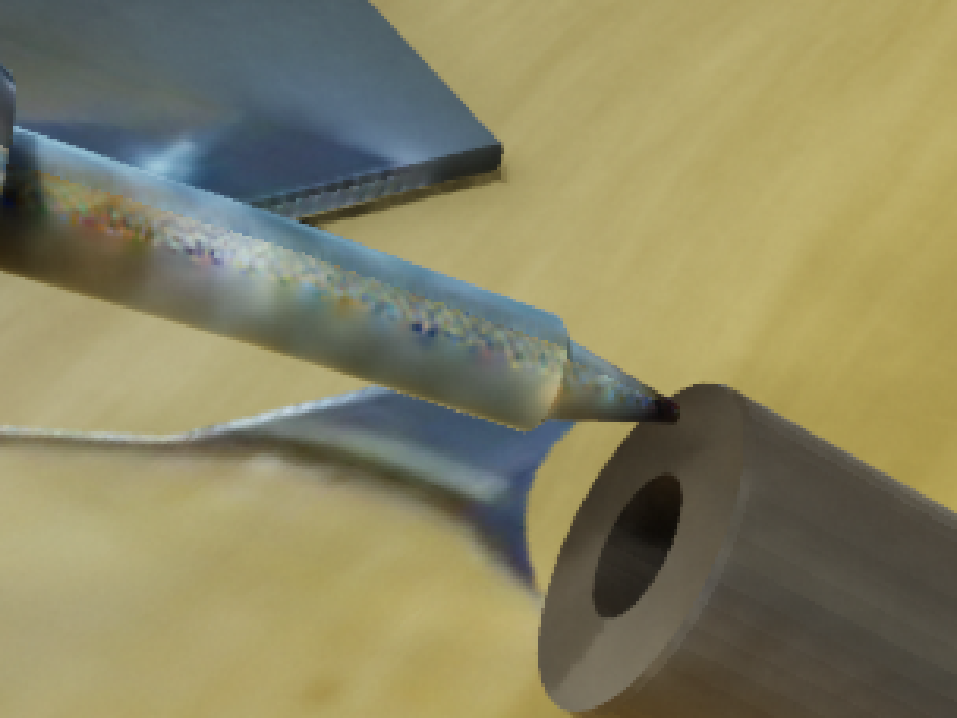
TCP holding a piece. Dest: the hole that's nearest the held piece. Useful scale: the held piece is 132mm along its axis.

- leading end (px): (679, 414)
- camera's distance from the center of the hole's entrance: 16.4 cm
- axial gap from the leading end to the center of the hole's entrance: 2.4 mm
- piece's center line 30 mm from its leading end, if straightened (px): (212, 161)
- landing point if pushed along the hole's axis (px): (713, 433)

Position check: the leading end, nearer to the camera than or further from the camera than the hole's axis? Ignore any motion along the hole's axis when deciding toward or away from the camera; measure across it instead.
nearer

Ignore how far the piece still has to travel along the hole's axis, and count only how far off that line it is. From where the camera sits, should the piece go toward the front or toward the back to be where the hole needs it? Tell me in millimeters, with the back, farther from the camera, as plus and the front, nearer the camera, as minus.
+2.5 mm

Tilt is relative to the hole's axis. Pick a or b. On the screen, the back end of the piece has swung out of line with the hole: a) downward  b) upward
a

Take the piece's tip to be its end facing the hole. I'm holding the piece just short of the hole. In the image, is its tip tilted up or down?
Up

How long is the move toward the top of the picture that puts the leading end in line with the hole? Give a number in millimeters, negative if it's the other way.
-8.0
